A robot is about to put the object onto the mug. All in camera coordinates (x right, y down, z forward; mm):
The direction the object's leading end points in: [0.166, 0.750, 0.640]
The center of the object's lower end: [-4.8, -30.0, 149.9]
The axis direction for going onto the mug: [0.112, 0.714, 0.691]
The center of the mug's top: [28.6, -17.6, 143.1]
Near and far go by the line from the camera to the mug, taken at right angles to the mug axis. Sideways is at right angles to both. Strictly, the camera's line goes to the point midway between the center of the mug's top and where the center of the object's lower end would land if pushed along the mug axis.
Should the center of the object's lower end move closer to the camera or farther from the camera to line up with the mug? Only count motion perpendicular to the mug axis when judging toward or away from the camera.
Closer
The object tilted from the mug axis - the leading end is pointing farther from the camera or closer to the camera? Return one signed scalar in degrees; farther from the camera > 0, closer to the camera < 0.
-4
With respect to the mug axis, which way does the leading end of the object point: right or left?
Right
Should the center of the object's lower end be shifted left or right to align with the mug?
Right
